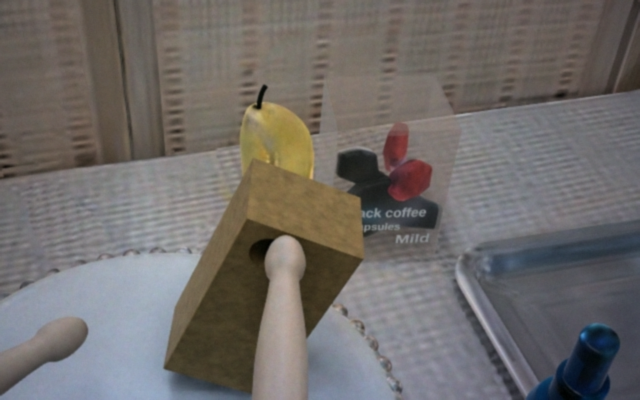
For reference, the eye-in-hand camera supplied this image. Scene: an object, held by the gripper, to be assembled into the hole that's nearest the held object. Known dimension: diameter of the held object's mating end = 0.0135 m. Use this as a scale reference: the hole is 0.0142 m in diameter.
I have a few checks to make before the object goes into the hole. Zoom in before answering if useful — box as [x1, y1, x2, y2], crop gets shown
[210, 150, 410, 350]
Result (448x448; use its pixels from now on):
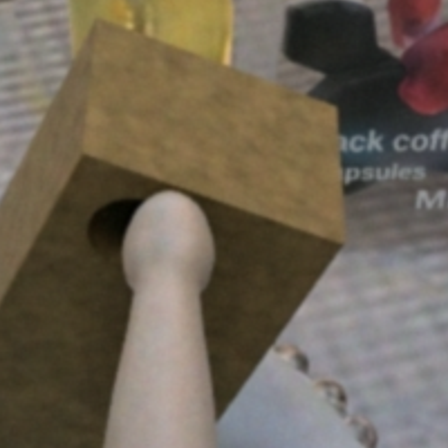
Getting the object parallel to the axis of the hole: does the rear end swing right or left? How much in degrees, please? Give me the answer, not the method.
0°
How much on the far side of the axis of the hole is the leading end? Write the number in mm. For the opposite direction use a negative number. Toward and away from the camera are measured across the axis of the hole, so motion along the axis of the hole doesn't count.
-7.3
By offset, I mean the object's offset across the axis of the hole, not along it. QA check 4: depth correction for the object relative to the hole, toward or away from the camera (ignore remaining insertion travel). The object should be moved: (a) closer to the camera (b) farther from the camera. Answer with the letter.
b
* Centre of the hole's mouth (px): [133, 232]
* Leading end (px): [170, 203]
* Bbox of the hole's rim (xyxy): [87, 198, 179, 265]
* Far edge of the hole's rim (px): [131, 265]
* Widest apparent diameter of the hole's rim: 92 px
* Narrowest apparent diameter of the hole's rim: 66 px
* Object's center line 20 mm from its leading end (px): [166, 298]
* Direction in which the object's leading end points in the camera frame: [-0.01, -0.64, 0.77]
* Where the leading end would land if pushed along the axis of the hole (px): [170, 199]
